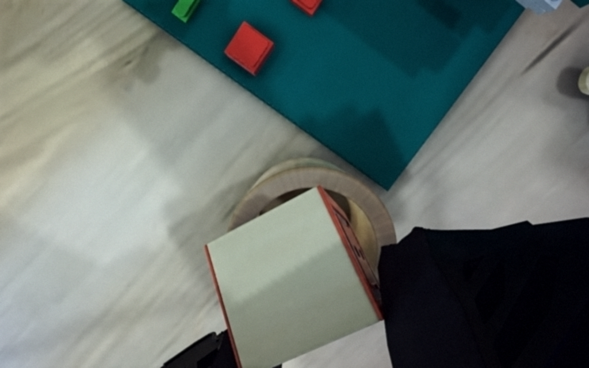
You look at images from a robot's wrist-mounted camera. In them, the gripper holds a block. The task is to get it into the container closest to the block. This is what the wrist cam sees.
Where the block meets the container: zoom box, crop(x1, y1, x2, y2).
crop(150, 108, 410, 368)
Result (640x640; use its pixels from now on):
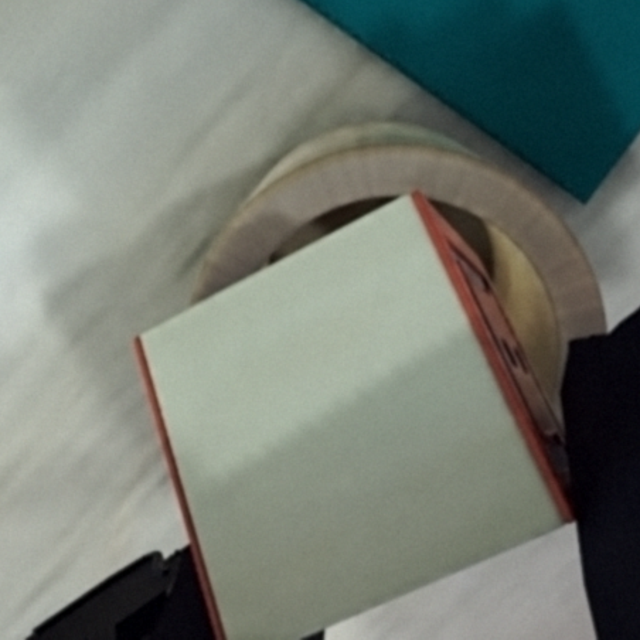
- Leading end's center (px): [415, 424]
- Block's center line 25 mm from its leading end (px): [341, 418]
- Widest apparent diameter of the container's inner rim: 327 px
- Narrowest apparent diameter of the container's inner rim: 311 px
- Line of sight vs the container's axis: 20.2°
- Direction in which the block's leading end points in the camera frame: [0.33, 0.29, 0.90]
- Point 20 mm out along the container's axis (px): [408, 420]
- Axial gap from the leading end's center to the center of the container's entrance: 16.7 mm
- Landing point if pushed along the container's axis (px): [404, 371]
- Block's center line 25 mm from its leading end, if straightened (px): [441, 551]
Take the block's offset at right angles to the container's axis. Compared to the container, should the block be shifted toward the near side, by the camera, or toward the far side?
Toward the near side, 2.1 mm.
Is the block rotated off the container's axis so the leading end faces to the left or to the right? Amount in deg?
Right, 14.7°
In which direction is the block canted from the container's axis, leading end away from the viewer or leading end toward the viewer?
Away
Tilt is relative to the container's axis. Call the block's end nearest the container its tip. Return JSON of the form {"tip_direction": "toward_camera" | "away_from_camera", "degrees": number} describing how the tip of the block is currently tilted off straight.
{"tip_direction": "away_from_camera", "degrees": 28.5}
